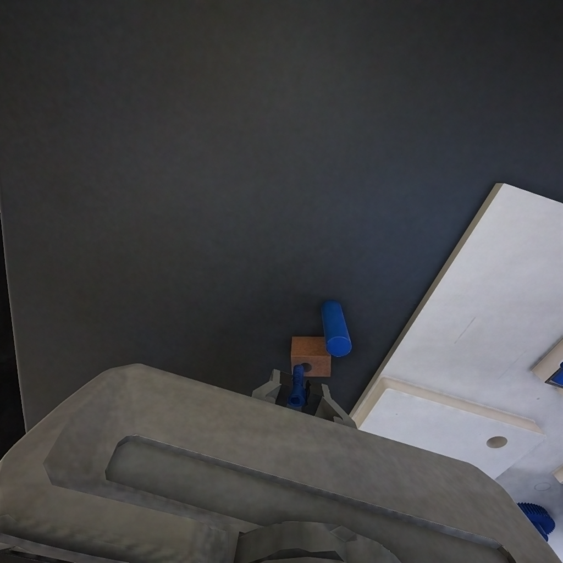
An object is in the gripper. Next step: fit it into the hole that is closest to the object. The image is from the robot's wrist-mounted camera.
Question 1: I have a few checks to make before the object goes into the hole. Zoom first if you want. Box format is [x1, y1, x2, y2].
[260, 320, 360, 420]
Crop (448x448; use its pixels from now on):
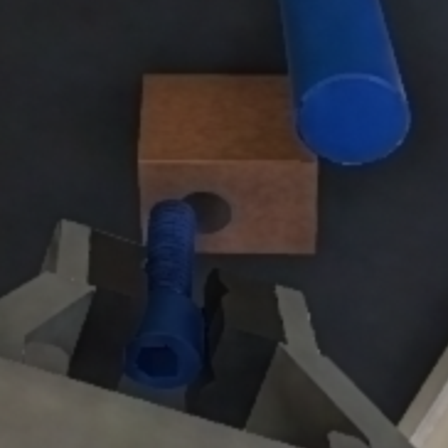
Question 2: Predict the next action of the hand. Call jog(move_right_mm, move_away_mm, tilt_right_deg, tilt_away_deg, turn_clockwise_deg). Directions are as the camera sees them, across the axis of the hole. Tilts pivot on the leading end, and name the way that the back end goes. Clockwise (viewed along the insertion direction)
jog(5.4, 5.4, 2, -4, 0)
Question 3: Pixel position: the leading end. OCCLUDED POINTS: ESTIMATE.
(173, 216)
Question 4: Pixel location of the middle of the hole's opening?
(203, 213)
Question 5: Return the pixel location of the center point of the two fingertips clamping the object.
(164, 286)
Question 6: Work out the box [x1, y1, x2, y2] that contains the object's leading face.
[149, 199, 196, 233]
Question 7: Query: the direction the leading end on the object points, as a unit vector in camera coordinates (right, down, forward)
[0.11, -0.46, 0.88]
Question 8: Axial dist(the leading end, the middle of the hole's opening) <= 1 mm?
No
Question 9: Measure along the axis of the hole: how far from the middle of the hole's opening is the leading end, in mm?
6.8 mm
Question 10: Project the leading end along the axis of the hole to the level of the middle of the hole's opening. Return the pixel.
(173, 188)
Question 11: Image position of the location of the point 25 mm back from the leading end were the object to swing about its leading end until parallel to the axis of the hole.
(169, 336)
